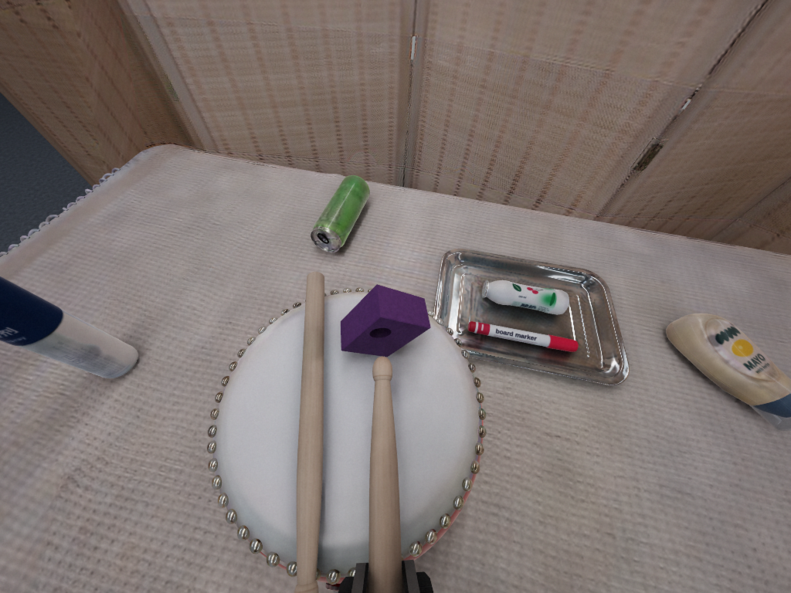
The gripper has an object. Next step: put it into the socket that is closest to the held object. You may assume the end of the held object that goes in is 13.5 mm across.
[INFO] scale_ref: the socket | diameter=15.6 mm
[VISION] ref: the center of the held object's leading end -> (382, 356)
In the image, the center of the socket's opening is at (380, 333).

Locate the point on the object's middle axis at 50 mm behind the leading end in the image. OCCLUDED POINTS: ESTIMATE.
(383, 437)
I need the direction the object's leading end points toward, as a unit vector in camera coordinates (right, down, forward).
[-0.04, -0.89, 0.45]
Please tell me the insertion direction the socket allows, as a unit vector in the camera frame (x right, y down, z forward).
[-0.13, -0.83, 0.54]
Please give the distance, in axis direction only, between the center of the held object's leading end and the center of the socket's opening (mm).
16.7 mm
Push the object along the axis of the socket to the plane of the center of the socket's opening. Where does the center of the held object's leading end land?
(379, 334)
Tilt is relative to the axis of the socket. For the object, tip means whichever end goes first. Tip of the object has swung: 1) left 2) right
2
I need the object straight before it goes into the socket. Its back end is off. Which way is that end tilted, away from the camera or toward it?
Away from the camera.
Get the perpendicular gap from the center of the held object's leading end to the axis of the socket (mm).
2.5 mm
